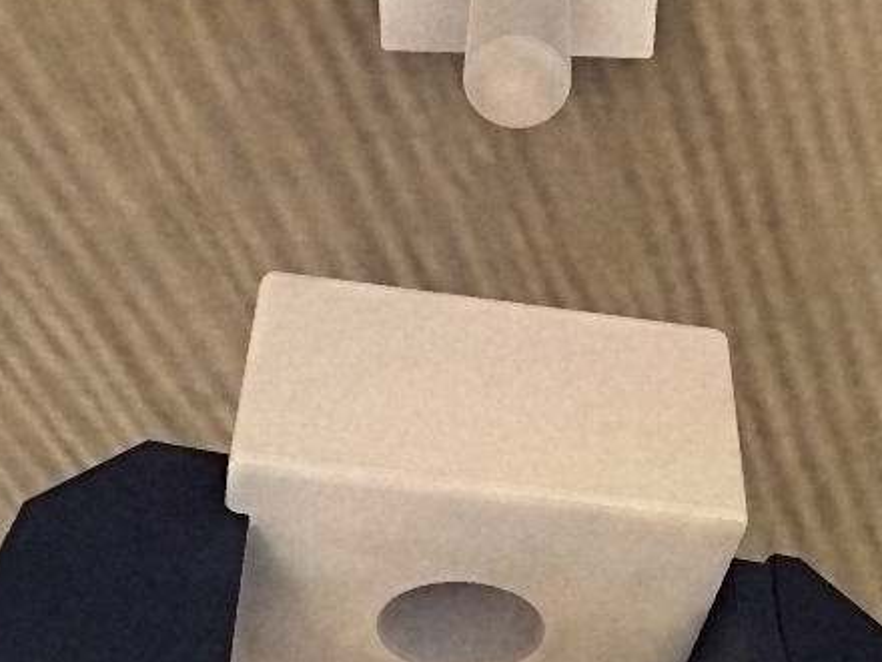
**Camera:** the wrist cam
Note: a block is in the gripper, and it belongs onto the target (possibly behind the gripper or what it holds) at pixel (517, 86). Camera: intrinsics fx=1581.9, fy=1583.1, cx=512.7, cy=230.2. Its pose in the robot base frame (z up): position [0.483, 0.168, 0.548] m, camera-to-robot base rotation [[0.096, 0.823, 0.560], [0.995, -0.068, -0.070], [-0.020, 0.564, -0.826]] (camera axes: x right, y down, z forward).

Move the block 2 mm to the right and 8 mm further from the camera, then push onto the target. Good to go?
Not yet. That move goes the wrong way. Tilt the block's rear end 10 degrees nearer to the camera, pivoting on its leading end. Move the block 2 mm to the right and 8 mm nearer to the camera. Then guide it straight on.
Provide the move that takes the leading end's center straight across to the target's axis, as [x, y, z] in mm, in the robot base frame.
[-7.3, 3.6, 0.0]
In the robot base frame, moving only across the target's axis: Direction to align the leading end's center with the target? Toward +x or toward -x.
-x
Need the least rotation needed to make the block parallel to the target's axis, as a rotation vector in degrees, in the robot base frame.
[-1, -10, 0]
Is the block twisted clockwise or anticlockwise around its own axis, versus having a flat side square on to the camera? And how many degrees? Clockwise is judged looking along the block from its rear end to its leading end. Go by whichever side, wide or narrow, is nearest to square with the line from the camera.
Clockwise, 7 degrees
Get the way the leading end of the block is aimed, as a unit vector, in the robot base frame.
[-0.17, 0.01, -0.99]
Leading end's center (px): (466, 438)
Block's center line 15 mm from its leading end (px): (458, 629)
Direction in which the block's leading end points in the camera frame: [0.01, -0.70, 0.72]
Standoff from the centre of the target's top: 36 mm
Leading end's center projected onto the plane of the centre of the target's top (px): (484, 162)
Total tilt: 10 degrees
